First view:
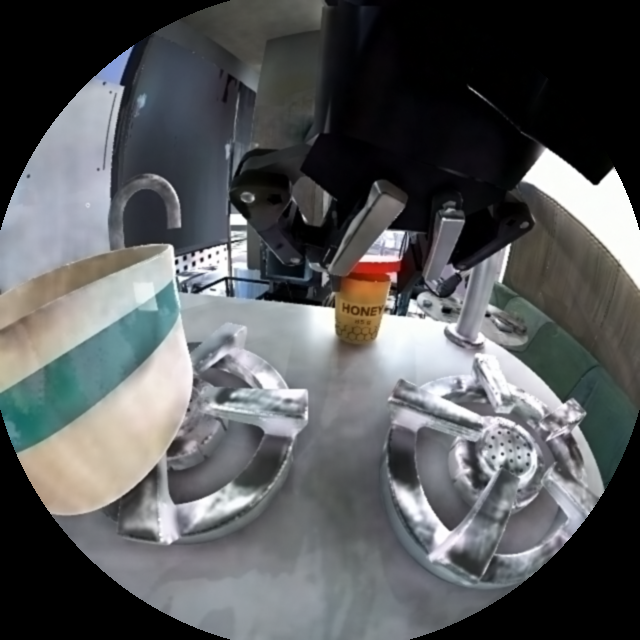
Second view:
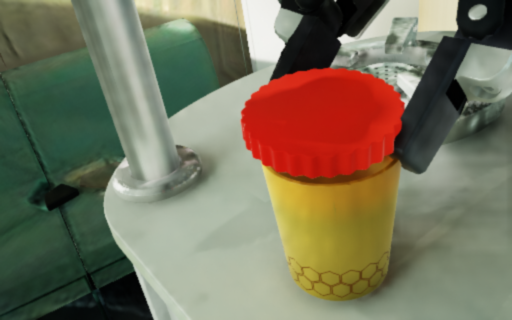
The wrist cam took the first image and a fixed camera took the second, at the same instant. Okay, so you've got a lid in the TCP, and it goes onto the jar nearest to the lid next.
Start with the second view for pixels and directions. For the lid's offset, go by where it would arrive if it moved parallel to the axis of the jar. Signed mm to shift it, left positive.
-2.1 mm

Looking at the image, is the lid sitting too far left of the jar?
Yes

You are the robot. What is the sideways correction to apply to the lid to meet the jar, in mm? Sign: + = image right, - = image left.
+2.1 mm

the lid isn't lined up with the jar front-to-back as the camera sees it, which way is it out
back, away from the camera

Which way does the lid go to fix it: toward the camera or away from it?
Toward the camera, 2.6 mm.

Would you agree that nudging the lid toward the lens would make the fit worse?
No

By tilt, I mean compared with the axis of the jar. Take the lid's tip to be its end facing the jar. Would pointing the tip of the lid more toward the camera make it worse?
No
